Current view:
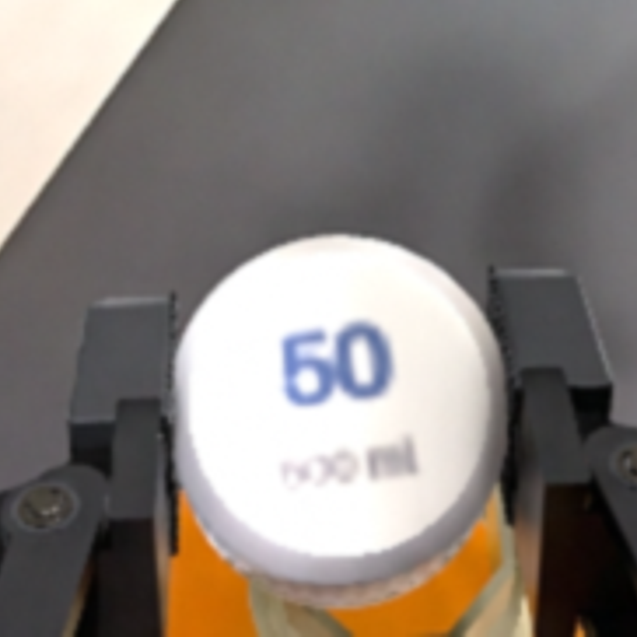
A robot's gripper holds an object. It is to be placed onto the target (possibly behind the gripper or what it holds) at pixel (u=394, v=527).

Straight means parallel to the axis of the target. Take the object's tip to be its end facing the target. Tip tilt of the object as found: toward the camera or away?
As found, the tip is tilted 7° away from the camera.

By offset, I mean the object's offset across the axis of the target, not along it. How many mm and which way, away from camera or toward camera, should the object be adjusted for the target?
5.8 mm toward the camera.

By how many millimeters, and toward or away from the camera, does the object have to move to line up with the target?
5.8 mm toward the camera.

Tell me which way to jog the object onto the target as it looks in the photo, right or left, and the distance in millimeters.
Right, 5.6 millimeters
